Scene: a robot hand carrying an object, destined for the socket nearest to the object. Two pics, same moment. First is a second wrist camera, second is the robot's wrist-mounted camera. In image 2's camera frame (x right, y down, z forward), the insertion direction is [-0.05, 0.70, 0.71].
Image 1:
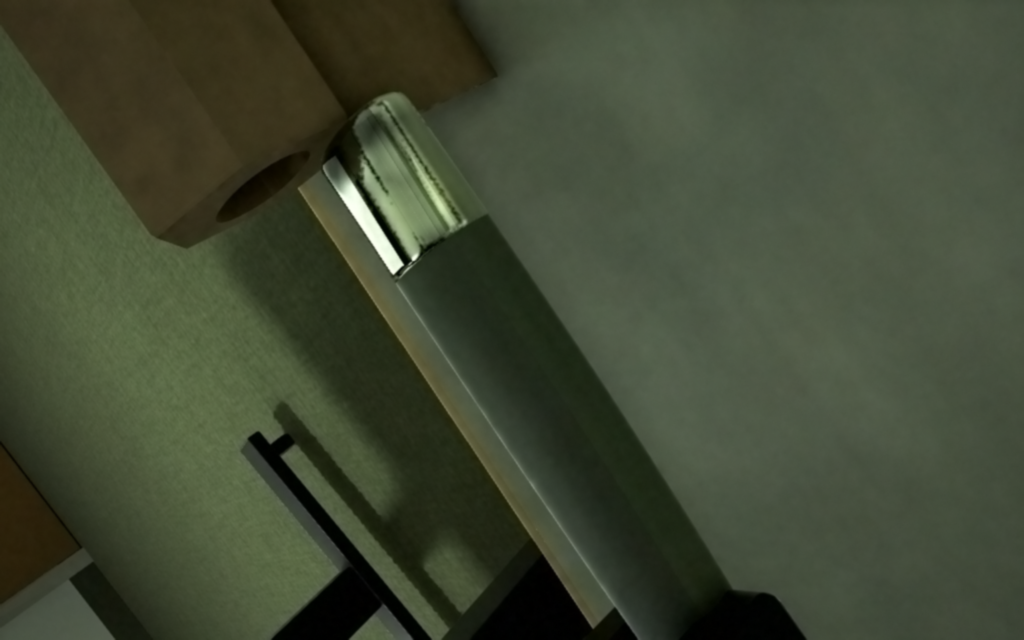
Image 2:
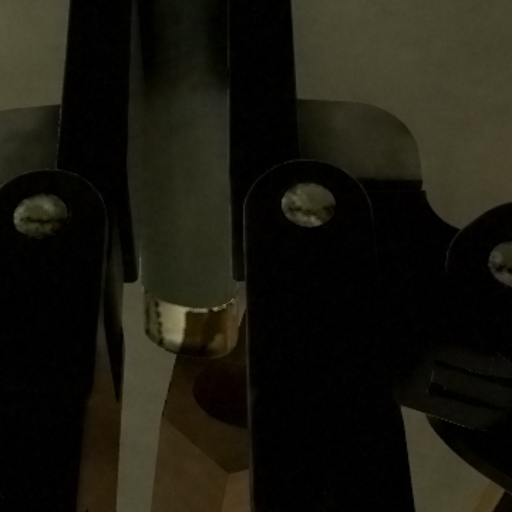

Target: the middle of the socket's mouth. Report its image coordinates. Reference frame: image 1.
(262, 187)

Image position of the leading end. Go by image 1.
(357, 127)

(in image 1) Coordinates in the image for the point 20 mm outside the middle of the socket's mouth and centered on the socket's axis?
(359, 327)

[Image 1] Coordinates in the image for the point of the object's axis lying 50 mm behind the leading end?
(599, 489)

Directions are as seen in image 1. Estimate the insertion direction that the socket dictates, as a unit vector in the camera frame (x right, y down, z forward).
[-0.55, -0.83, -0.10]

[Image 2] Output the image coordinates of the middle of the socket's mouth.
(244, 396)

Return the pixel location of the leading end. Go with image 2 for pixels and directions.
(190, 334)

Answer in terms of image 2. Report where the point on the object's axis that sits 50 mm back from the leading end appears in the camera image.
(187, 149)

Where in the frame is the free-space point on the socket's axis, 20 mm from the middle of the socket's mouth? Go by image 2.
(257, 328)

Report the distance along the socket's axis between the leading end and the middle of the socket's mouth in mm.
1 mm

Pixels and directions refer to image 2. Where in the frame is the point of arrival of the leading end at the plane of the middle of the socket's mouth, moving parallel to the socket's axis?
(190, 337)

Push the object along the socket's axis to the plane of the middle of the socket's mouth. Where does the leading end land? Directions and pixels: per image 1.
(352, 120)

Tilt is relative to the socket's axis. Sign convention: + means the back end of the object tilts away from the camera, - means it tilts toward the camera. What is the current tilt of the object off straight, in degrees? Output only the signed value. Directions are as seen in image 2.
-3

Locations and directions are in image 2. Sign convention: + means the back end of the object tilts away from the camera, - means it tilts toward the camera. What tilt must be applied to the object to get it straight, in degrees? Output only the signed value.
+3

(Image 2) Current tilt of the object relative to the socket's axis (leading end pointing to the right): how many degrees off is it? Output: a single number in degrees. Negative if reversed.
+4

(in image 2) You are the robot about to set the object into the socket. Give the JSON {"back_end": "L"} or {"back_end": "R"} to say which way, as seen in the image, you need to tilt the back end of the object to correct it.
{"back_end": "R"}

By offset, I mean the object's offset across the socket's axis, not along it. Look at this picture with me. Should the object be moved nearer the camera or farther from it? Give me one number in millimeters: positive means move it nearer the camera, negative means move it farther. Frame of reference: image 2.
+9 mm

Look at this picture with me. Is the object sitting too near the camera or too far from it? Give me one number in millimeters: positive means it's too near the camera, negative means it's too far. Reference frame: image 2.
-9 mm

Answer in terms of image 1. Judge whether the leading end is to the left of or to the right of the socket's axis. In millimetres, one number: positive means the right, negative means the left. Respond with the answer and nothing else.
+13

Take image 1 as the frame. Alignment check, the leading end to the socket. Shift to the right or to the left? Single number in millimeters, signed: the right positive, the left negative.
-13
